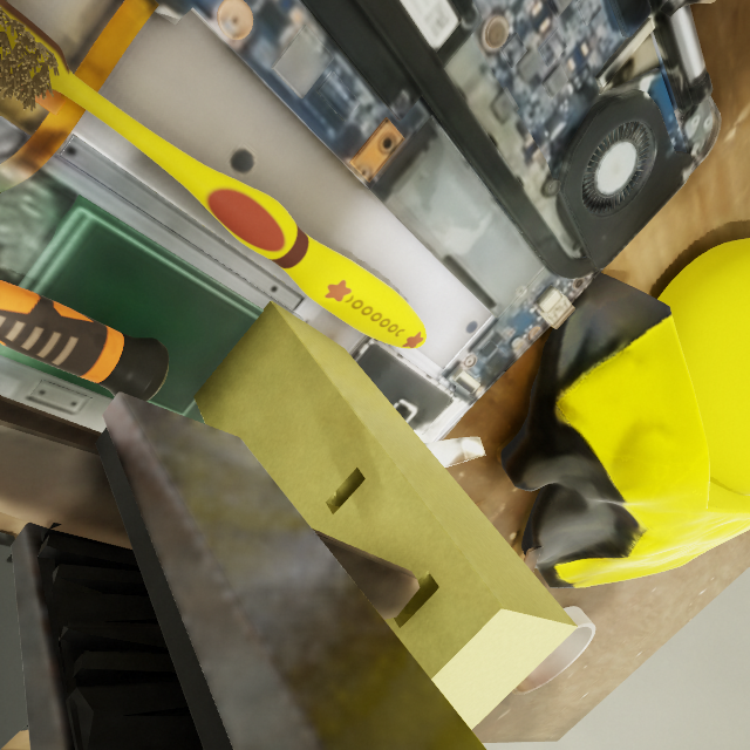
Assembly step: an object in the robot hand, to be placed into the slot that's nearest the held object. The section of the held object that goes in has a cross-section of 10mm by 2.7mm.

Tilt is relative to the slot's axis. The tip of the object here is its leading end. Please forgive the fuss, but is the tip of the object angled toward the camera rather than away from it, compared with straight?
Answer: Yes

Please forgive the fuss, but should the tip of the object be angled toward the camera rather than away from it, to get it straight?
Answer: No

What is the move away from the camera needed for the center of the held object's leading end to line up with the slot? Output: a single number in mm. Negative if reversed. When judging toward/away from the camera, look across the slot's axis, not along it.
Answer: 1

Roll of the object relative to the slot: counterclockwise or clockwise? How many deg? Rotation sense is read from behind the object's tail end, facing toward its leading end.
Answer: counterclockwise, 5°

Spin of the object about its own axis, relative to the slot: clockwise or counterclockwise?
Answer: counterclockwise

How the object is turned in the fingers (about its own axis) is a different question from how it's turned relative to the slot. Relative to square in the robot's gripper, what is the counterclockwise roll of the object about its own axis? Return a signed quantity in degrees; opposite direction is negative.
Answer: 0

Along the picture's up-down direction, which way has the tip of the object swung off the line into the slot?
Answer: Downward
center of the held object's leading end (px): (405,598)
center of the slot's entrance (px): (413,599)
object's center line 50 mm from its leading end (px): (174,515)

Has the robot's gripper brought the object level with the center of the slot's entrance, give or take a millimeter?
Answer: no
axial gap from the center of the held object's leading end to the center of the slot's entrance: 4 mm
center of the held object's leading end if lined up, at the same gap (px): (403,597)
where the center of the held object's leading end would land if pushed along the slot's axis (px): (416,600)
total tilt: 9°
